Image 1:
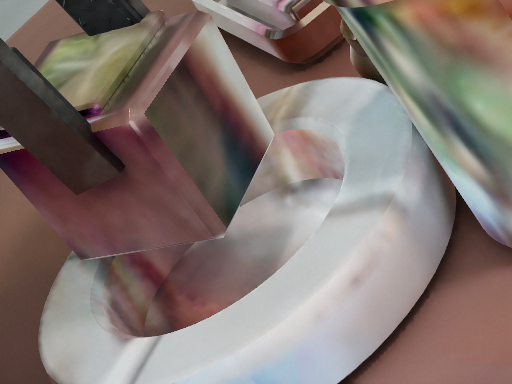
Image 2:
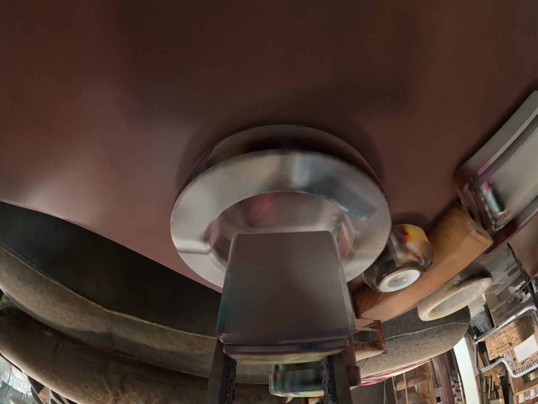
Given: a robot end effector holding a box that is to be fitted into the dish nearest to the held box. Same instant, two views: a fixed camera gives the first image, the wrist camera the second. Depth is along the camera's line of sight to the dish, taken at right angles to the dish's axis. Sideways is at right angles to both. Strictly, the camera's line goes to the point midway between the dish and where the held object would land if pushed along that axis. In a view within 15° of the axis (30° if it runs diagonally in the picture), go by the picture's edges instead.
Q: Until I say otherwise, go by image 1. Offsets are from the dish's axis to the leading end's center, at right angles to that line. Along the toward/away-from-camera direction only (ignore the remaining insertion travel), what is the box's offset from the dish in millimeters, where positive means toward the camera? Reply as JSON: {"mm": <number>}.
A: {"mm": -5.5}

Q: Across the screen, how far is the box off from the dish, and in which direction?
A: 5.9 mm to the left

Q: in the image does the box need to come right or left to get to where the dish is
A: right

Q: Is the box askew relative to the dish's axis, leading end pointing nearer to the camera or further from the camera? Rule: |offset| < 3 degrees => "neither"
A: neither

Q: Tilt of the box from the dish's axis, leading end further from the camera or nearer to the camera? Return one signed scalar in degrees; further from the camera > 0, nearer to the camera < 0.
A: 2.3

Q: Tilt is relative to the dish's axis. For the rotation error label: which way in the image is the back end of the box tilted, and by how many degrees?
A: Right, 4.1°

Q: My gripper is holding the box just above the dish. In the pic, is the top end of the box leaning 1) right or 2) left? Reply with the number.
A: 1
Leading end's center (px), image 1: (180, 204)
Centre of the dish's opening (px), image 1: (215, 222)
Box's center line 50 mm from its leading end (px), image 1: (107, 95)
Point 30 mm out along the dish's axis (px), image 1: (167, 161)
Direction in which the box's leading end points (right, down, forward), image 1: [0.47, 0.74, 0.48]
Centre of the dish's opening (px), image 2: (282, 252)
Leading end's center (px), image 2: (282, 259)
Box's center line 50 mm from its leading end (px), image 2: (286, 337)
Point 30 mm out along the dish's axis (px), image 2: (283, 290)
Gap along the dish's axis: 11.6 mm
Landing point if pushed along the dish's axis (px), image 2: (281, 245)
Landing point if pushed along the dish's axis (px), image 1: (198, 227)

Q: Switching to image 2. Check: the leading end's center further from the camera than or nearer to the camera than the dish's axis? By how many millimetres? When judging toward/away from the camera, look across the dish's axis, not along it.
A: Nearer, 8.1 mm
